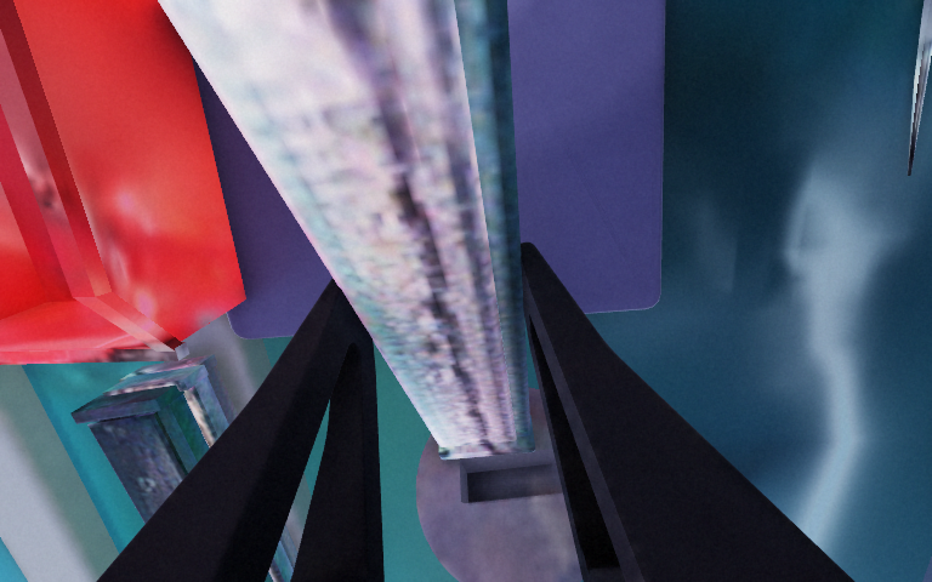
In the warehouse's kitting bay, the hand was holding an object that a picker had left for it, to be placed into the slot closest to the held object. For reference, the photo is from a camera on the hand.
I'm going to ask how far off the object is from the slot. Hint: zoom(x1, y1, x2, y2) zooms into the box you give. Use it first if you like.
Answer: zoom(210, 62, 730, 582)
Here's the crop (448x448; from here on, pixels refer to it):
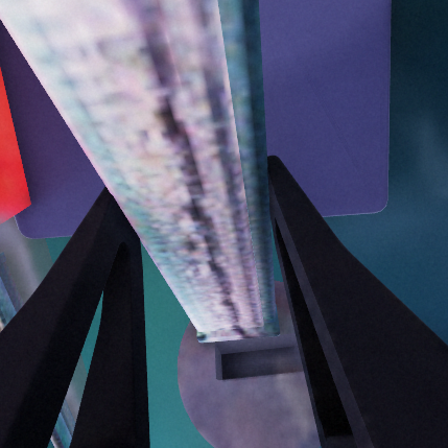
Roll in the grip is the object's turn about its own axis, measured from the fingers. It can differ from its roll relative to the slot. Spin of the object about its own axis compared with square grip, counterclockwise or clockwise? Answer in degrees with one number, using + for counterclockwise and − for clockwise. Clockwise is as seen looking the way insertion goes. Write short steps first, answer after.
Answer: Across its leading end, its midline runs from (199, 328) to (278, 321)
Square in the fingers, that would run from (199, 330) to (277, 320)
So it's rolled about 2° clockwise
Final answer: -2
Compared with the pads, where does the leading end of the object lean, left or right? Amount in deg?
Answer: 0°
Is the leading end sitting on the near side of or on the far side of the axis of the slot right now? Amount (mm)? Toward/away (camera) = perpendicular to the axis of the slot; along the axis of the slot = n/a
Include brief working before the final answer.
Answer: Leading end at (238, 325), slot at (259, 356)
Gap along the axis ≈ 1.2 mm
Pushed straight in, it lands at (238, 326)
Its miss has a component of 35.2 px to the far side
Scale that way ≈ 2.13 px/mm
Offset = 35.2 / 2.13 = 16.5 mm
Final answer: 16.5 mm to the far side
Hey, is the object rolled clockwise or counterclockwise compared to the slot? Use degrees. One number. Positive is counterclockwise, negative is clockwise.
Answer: -1
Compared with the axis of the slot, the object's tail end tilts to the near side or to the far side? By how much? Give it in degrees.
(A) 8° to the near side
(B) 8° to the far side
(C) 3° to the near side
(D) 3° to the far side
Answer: C
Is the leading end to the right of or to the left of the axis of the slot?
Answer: Left
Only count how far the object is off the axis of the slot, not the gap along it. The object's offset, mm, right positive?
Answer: -5.1 mm
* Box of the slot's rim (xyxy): [214, 332, 309, 380]
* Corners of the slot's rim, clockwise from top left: (214, 342), (301, 332), (309, 370), (216, 380)
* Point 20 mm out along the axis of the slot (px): (255, 341)
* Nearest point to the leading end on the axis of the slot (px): (259, 355)
